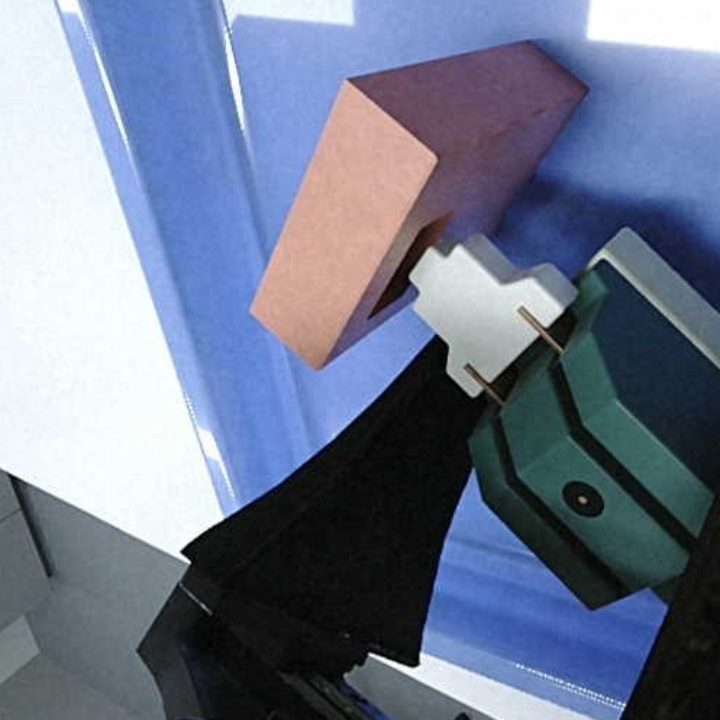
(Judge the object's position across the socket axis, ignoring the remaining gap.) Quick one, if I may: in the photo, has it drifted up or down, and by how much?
Up, 3.9 mm
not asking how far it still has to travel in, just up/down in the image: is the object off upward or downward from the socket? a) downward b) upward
b
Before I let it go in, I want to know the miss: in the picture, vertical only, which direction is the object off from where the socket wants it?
Up
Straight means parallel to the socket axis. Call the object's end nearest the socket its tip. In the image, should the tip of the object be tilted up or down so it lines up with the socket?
down
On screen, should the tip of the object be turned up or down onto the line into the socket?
down
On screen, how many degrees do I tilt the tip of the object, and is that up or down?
4°, down
